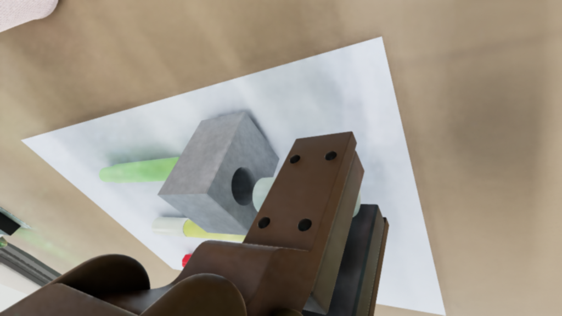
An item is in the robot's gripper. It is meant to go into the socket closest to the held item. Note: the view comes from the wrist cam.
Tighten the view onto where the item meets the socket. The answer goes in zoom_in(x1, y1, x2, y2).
zoom_in(200, 140, 300, 240)
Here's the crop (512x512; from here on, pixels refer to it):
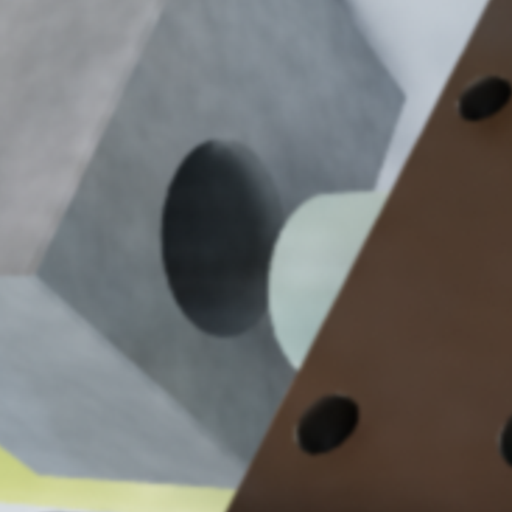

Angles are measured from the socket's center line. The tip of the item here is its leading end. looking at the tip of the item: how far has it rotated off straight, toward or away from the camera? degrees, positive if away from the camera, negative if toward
+4°

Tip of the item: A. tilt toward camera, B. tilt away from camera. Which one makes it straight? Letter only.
A

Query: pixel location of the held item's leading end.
[327, 288]

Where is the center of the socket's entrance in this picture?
[226, 237]

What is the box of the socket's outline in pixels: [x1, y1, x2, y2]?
[161, 138, 285, 337]

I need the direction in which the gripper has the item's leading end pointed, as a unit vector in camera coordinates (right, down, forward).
[-0.82, 0.08, 0.57]

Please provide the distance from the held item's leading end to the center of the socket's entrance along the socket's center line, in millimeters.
10.2 mm

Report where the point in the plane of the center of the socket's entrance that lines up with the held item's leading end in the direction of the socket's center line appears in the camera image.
[227, 290]
